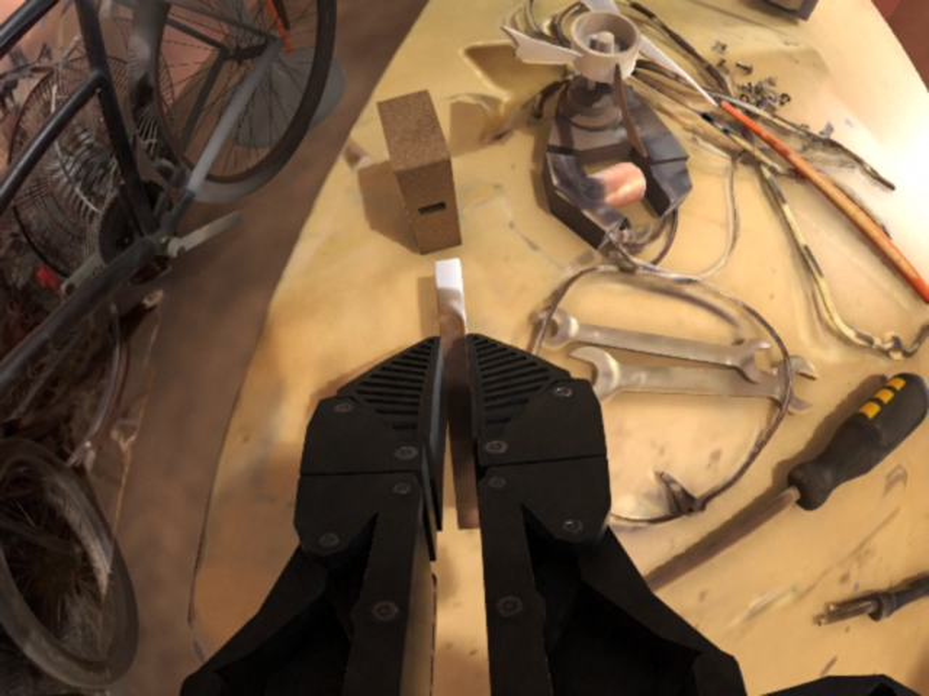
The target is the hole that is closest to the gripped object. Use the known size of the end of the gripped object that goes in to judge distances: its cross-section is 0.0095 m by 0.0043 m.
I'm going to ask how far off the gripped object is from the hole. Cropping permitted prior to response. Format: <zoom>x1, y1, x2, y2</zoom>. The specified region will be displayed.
<zoom>330, 150, 540, 360</zoom>
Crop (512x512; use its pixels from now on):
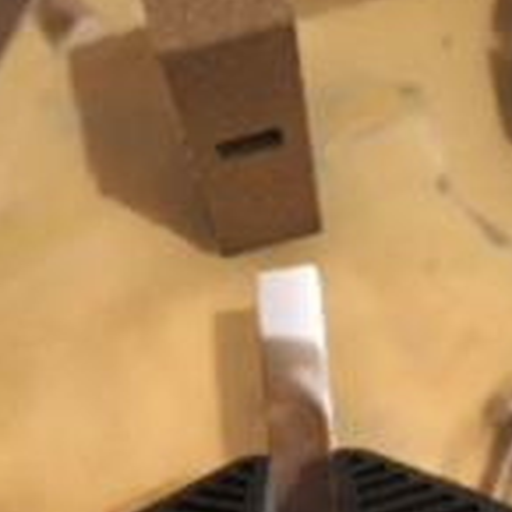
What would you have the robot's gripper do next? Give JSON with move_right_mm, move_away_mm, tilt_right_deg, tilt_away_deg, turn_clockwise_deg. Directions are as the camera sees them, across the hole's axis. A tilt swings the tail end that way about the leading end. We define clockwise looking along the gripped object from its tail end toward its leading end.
{"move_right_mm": 0.0, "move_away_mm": -6.3, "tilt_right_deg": 10, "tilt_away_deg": 0, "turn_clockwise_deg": 7}
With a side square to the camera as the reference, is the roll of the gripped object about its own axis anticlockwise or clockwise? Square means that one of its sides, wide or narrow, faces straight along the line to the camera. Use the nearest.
Anticlockwise
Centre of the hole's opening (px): x=249, y=145
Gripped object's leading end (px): x=286, y=274
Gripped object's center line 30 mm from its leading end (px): x=303, y=462
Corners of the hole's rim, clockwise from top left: x=213, y=145, x=280, y=126, x=284, y=145, x=218, y=163
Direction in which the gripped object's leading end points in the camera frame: [-0.09, -0.97, 0.24]
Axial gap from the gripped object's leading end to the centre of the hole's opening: 20.4 mm
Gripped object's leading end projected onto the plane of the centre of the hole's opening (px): x=254, y=164
